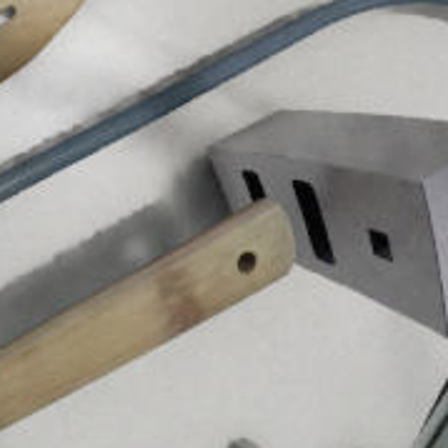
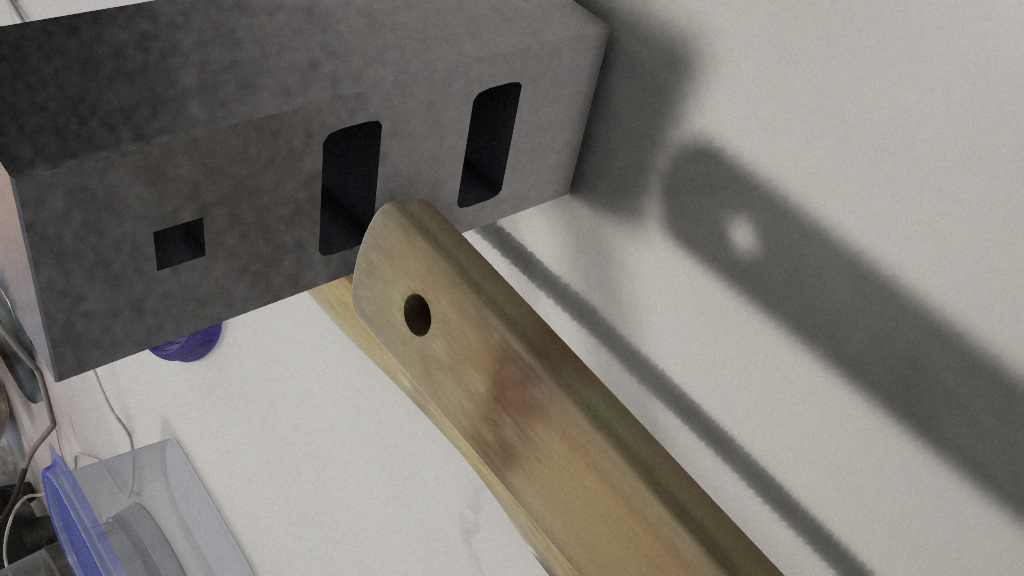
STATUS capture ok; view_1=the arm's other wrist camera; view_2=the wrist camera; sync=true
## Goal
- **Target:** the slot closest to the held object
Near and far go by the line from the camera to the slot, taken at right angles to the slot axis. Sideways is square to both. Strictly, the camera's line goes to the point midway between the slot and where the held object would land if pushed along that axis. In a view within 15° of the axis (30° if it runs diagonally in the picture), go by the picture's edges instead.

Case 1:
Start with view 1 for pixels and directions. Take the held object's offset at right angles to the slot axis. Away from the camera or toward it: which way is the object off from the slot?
toward

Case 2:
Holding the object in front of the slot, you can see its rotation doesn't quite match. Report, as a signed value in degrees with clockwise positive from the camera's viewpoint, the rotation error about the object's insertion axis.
+13 degrees

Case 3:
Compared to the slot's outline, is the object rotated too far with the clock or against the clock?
with

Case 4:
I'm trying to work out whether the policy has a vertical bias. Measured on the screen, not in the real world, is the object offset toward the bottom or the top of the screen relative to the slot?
Top
